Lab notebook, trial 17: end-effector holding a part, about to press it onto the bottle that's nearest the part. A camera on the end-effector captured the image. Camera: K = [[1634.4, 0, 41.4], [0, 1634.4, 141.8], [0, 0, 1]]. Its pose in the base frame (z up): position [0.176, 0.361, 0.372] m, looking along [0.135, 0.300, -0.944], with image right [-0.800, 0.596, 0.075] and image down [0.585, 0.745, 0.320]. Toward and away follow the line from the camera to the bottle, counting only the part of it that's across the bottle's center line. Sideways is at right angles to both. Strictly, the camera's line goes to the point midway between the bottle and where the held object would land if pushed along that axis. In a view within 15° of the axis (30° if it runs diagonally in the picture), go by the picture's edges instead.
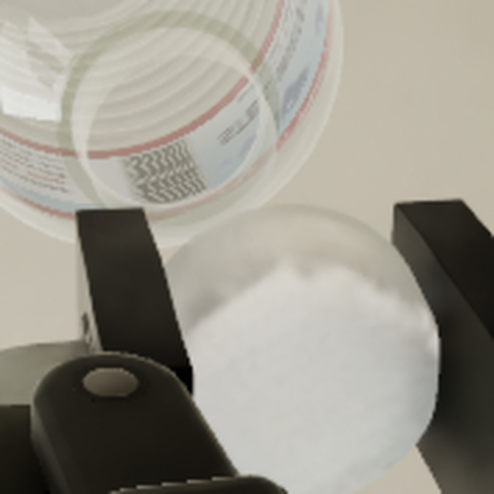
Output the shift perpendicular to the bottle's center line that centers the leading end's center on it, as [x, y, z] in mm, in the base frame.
[-1.0, -9.7, 0.0]

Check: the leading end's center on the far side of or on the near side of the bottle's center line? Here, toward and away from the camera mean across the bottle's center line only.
Far side

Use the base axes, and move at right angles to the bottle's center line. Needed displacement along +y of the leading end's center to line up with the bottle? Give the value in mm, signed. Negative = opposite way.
-9.7

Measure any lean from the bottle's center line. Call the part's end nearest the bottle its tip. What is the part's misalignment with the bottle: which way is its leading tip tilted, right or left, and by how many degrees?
Right, 2.6 degrees

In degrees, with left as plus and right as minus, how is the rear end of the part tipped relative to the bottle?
+2.6°

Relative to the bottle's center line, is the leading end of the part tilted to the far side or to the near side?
Near side

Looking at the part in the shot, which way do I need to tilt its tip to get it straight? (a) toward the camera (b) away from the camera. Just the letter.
b

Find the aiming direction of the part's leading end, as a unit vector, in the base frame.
[-0.06, -0.05, -1.00]

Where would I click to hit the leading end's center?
(278, 330)

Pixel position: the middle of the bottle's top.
(182, 148)

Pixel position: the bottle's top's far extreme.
(221, 228)

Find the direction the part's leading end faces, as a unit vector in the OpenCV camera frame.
[-0.06, -0.39, 0.92]

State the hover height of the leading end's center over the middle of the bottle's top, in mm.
31.8 mm

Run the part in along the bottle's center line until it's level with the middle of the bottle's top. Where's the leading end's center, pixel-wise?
(221, 214)
